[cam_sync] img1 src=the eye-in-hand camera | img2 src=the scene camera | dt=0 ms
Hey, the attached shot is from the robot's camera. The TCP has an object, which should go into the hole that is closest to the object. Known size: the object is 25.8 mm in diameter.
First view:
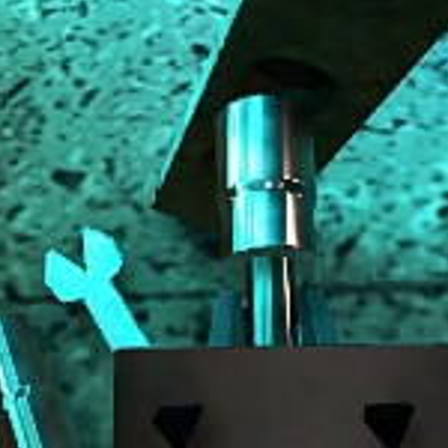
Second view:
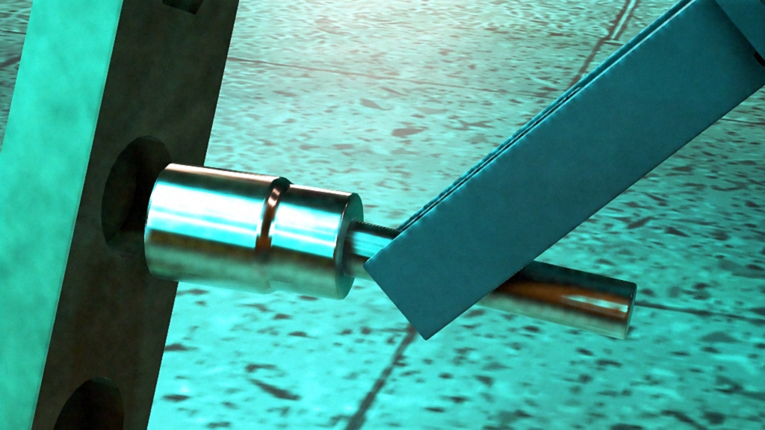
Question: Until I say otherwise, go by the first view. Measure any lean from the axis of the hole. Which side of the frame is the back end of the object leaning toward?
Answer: Right
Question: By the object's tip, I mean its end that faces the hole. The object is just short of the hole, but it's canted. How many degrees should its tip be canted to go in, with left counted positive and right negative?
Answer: -14°
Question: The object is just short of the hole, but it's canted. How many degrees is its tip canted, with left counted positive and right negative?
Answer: +14°
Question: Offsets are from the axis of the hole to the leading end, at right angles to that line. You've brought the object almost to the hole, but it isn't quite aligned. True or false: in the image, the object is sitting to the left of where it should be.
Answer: True
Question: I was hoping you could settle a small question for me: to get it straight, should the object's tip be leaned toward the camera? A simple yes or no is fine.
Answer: Yes
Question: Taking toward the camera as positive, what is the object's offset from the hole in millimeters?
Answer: -2.3 mm
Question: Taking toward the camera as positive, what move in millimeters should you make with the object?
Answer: 2.3 mm
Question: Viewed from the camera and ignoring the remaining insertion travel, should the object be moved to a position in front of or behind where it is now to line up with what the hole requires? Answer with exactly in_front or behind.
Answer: in_front
